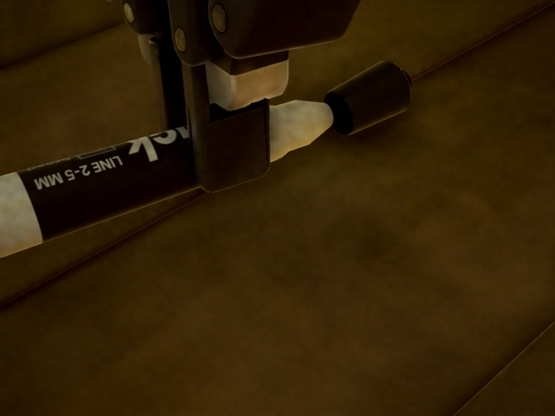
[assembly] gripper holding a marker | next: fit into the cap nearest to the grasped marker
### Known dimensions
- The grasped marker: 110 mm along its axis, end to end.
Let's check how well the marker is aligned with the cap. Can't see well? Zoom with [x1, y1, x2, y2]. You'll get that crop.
[260, 50, 400, 190]
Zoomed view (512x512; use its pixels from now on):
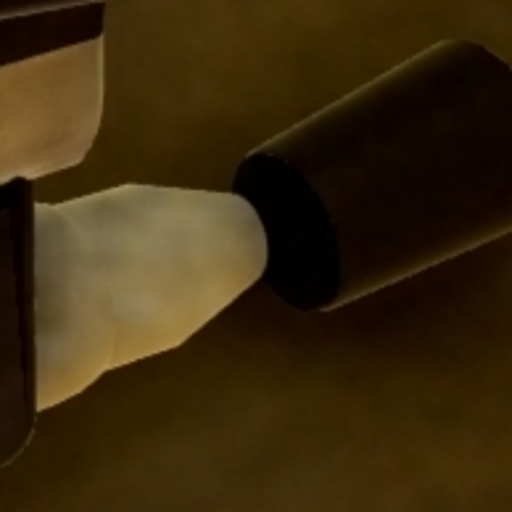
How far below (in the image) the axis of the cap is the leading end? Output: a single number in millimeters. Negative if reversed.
-1.4
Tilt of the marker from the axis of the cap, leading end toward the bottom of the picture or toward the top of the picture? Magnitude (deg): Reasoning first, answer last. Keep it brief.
Leading end at (238, 238)
10 mm back along its center line: (147, 267)
If it were straight, that would be at (147, 284)
The difference has a component of 15.1 px toward the top of the picture
At about 11.72 px/mm, that's 15.1 / 11.72 = 1.3 mm
Its rear end leans asin(1.3 / 10) = 7° that way, so its leading end points toward the bottom of the picture
Answer: 7° down
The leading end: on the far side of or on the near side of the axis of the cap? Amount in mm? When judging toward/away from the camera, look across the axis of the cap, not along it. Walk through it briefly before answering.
Leading end at (238, 238), cap at (287, 232)
Gap along the axis ≈ 2.7 mm
Pushed straight in, it lands at (261, 226)
Its miss has a component of 20.8 px to the far side
Scale that way ≈ 5.98 px/mm
Offset = 20.8 / 5.98 = 3.5 mm
Answer: 3.5 mm to the far side
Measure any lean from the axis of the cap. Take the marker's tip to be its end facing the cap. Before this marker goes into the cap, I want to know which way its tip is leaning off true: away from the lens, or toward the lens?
Away from the lens
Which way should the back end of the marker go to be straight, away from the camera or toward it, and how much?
Away from the camera, 6 degrees.
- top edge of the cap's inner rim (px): (250, 155)
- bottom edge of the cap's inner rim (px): (324, 308)
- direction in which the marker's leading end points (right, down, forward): [0.82, -0.32, 0.47]
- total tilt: 10°
